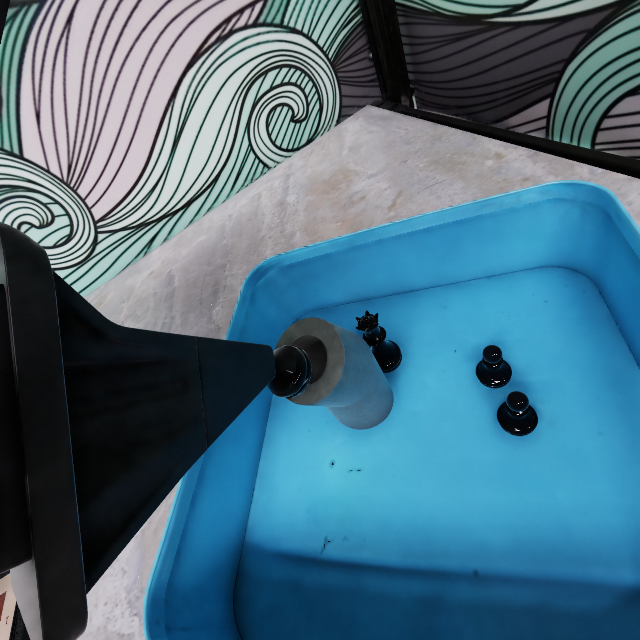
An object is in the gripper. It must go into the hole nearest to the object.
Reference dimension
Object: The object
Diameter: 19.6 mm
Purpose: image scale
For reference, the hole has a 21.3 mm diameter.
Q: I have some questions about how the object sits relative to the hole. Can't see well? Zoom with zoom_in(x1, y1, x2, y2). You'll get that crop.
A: zoom_in(230, 310, 370, 450)
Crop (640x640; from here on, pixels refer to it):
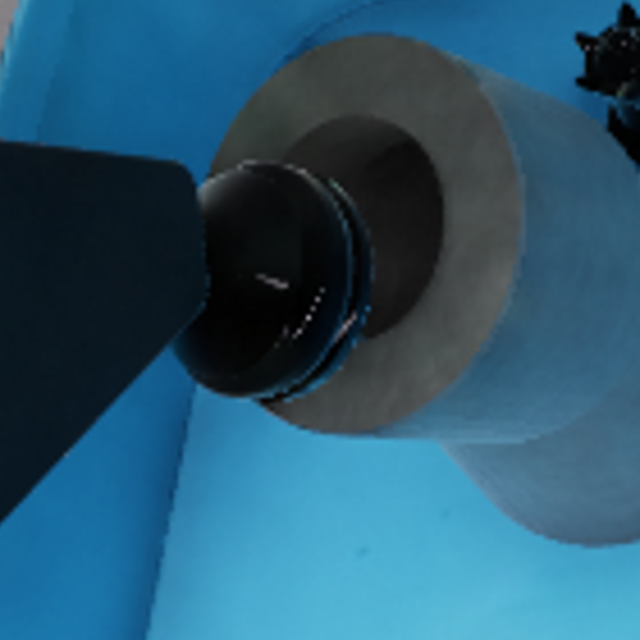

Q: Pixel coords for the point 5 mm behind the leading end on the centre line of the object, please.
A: (248, 277)

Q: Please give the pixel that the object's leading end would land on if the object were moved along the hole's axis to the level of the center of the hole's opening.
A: (362, 298)

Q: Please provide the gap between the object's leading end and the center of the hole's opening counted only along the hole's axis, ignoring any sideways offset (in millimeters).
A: 10.6 mm

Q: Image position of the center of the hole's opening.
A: (346, 228)

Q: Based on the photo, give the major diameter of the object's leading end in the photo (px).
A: 233 px

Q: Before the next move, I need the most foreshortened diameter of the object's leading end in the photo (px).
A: 160 px

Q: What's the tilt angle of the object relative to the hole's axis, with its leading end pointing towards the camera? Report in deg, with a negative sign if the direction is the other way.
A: +8

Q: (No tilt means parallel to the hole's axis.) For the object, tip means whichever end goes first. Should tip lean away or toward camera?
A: away

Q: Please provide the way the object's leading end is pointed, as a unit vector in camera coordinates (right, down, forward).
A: [0.65, 0.25, 0.72]

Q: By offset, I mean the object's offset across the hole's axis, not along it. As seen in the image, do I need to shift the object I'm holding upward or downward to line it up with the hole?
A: upward

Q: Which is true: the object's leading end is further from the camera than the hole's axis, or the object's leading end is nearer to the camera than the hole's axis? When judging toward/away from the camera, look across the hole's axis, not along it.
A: Nearer

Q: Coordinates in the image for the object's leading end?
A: (291, 286)
